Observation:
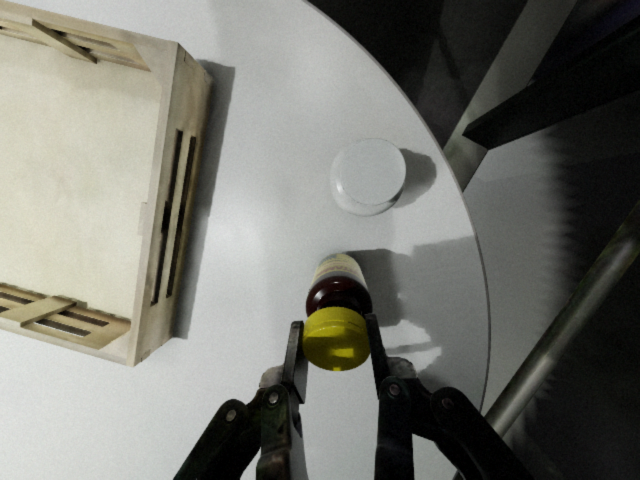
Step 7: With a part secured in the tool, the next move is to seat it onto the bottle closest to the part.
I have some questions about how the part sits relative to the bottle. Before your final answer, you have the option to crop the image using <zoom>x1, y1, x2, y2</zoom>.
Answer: <zoom>280, 270, 390, 380</zoom>
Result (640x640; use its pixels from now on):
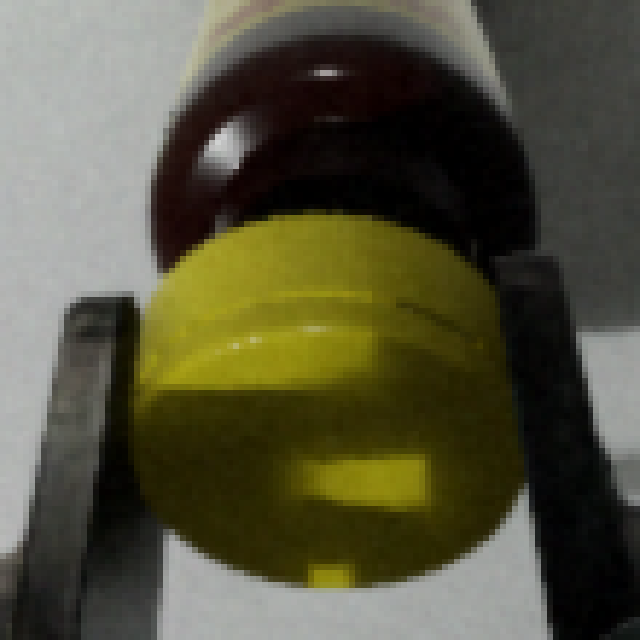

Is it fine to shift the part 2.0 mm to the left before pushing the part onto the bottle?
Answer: Not yet. That move goes the wrong way. Swing the part's tail end 19 deg toward the viewer, pivoting on its leading end. Shift the part 2.0 mm to the right. Then slide it straight on.
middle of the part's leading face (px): (325, 350)
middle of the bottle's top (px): (343, 304)
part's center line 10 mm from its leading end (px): (326, 432)
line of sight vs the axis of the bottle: 28 deg
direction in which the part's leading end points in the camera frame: [0.06, -0.47, 0.88]
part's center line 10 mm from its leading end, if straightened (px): (325, 404)
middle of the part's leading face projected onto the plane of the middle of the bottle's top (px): (326, 307)
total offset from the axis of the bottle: 2.1 mm
